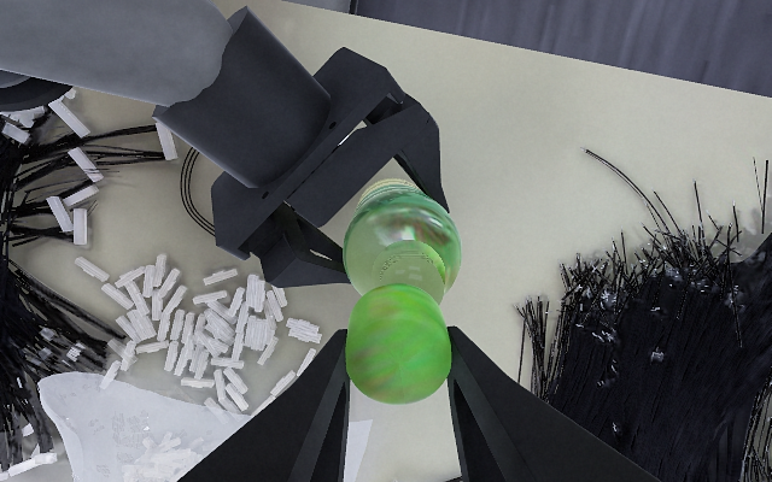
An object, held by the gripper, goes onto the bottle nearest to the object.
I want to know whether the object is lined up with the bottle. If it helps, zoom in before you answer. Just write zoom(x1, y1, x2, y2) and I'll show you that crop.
zoom(310, 250, 490, 430)
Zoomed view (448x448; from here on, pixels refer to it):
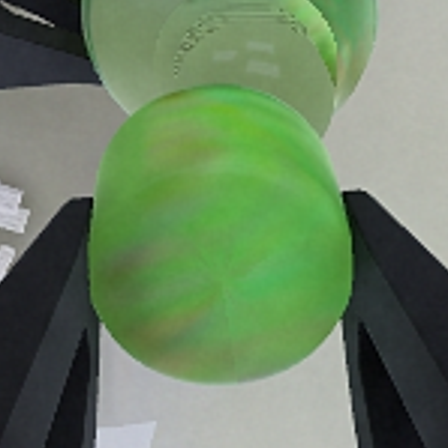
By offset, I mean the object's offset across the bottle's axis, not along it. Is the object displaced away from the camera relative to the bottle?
Yes
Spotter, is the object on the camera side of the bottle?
No
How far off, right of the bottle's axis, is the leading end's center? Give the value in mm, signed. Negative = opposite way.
-7
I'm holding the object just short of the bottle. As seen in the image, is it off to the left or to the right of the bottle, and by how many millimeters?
To the left, 7 mm
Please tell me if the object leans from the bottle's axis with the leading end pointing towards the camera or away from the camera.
towards
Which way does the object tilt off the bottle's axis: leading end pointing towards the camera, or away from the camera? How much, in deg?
6° towards
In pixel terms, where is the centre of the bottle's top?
x=254, y=101
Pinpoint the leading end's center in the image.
x=215, y=189
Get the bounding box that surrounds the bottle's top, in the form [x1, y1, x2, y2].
[173, 23, 334, 176]
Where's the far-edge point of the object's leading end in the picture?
x=232, y=288
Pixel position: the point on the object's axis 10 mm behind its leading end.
x=217, y=232
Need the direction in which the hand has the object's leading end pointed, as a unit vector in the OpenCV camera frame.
[-0.01, -0.31, 0.95]
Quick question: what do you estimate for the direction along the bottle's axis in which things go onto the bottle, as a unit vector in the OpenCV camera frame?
[-0.01, -0.20, 0.98]
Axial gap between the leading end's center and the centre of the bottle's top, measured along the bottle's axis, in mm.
24 mm
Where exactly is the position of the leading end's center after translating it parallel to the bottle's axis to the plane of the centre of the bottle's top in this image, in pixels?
x=209, y=123
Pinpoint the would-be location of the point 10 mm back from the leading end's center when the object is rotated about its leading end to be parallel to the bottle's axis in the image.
x=218, y=224
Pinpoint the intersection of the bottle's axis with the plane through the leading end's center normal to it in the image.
x=268, y=162
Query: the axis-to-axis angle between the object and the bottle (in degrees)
6
